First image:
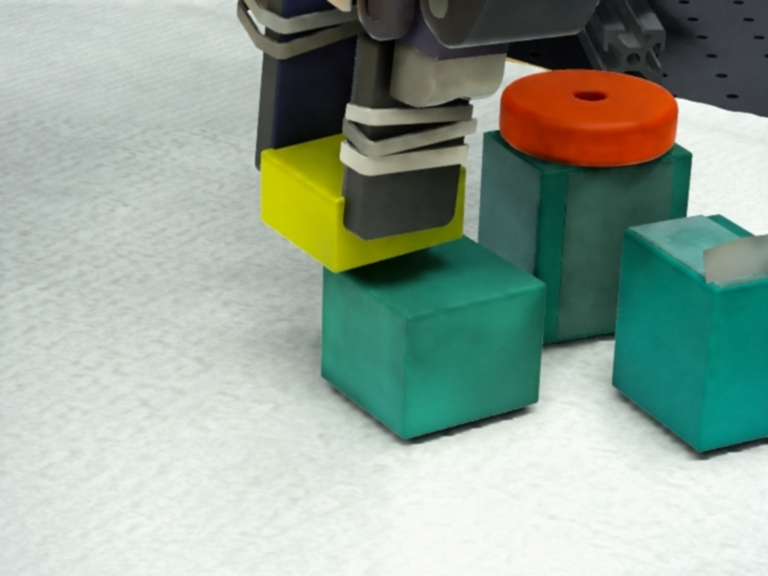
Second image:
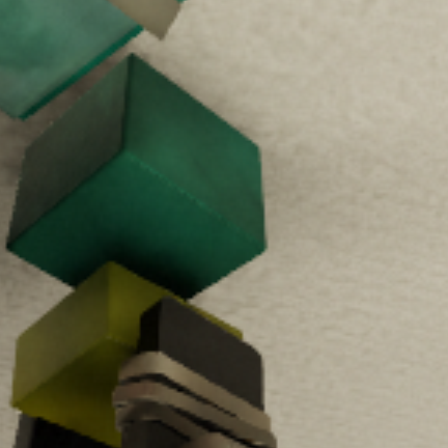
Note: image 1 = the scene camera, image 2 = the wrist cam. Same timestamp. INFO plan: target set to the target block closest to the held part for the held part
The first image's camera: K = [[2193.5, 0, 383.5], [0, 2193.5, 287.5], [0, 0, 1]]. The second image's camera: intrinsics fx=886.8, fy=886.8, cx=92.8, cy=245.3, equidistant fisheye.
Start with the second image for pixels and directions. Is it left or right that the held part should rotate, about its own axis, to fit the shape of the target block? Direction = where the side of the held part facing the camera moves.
Right

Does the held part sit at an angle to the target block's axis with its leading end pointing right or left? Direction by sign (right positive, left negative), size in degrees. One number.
-3

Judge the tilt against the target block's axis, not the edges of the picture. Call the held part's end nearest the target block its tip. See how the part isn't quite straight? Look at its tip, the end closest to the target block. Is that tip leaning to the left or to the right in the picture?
Left

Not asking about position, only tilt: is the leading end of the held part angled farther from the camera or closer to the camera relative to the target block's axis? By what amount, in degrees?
Farther, 1°

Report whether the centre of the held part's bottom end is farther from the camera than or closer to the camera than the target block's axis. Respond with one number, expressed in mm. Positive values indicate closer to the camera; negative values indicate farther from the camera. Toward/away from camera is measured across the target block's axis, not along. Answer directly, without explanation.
-14.8

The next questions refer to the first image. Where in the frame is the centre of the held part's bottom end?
(361, 230)

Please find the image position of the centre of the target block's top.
(433, 270)

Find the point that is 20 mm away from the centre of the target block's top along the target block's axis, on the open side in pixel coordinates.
(438, 171)

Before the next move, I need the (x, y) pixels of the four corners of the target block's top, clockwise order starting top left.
(320, 257), (457, 228), (549, 283), (408, 316)

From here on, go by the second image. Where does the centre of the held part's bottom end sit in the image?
(129, 333)

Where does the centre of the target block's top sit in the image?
(134, 251)

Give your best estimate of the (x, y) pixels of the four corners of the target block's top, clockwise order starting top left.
(1, 250), (122, 150), (270, 251), (143, 331)

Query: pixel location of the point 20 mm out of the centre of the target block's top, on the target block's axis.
(127, 351)

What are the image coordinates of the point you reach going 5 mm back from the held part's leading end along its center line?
(129, 356)

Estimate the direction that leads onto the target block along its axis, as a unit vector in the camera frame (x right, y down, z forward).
[0.08, -0.75, 0.66]

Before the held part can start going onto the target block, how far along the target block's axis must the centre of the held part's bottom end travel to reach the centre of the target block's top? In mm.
5.9 mm

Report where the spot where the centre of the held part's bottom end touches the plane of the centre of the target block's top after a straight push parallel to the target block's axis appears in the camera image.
(131, 306)

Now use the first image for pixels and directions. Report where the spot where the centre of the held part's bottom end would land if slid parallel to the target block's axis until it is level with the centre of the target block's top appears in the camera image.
(360, 258)
